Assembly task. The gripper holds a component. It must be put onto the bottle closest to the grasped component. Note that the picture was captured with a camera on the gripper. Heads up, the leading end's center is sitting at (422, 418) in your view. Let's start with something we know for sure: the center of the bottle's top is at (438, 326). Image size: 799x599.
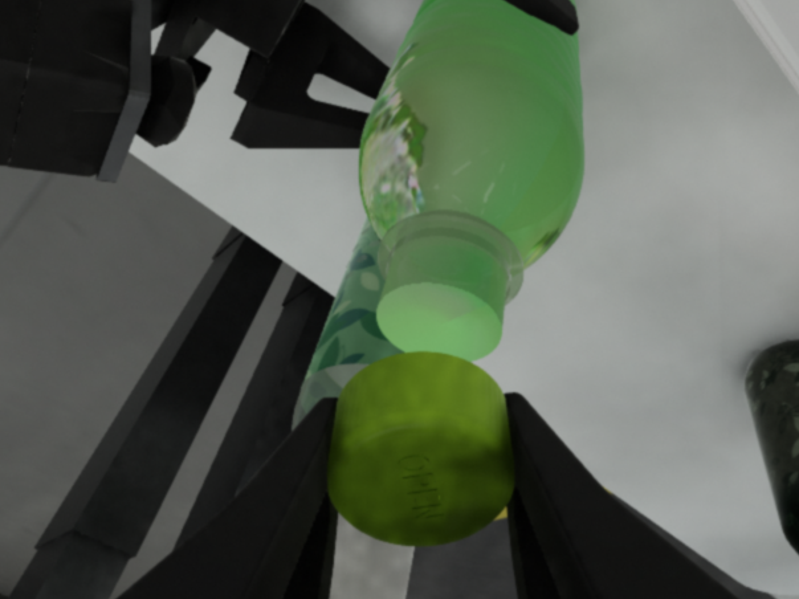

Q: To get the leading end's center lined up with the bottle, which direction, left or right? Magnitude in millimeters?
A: 0 mm
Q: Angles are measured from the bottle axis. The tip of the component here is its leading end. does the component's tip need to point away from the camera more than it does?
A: no
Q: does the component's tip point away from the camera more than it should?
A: yes
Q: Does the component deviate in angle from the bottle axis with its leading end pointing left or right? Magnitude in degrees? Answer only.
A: 8° left
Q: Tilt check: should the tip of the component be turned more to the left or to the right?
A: right
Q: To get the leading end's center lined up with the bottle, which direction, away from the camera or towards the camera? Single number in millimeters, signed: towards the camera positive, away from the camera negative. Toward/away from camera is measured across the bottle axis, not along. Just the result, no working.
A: 0
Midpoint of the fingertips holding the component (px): (421, 423)
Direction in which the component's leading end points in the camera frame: [-0.03, -0.42, 0.91]
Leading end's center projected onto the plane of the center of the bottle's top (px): (439, 327)
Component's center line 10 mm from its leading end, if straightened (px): (411, 476)
